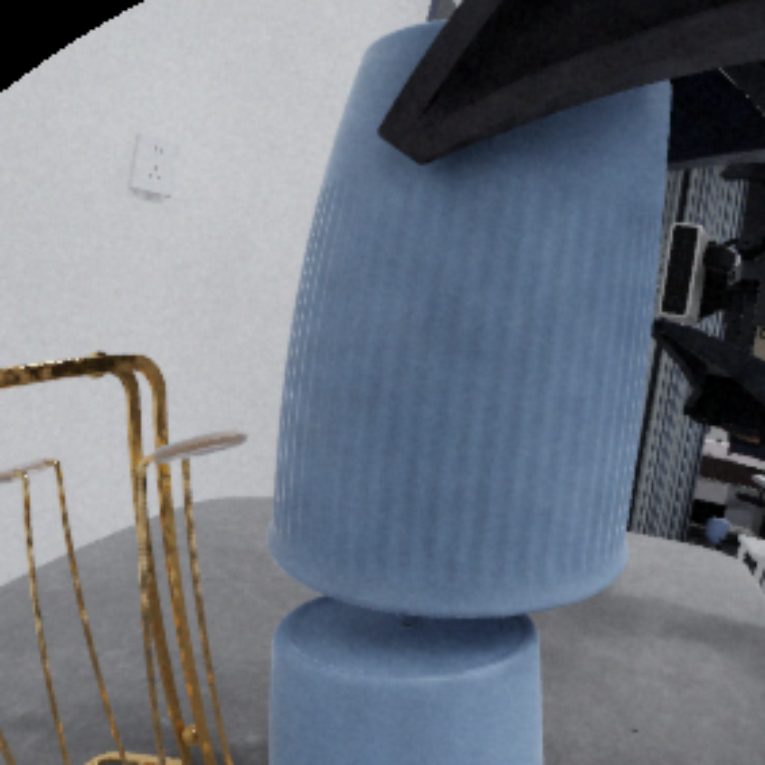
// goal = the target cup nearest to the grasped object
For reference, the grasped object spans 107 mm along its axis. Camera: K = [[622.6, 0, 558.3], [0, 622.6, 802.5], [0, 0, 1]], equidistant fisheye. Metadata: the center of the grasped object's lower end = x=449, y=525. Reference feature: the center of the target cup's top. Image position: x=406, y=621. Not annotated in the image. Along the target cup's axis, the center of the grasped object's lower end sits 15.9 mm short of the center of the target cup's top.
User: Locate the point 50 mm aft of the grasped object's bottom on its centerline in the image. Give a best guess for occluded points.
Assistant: x=474, y=315

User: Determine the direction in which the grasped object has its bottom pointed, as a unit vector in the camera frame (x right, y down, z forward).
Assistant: [-0.18, 0.64, 0.74]

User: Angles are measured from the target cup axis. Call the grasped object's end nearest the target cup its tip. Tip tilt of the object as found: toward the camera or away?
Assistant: As found, the tip is tilted 12.3° away from the camera.

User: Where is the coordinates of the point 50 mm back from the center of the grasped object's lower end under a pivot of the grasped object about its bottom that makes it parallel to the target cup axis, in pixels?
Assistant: x=468, y=315

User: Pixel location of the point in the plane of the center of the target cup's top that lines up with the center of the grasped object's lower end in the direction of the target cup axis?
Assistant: x=445, y=588

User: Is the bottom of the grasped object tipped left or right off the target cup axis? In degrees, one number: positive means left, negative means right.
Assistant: +1.0

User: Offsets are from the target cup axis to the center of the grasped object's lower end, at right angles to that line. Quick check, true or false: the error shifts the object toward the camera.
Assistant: False

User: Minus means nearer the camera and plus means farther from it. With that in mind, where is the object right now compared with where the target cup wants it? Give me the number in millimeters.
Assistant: +23.0 mm
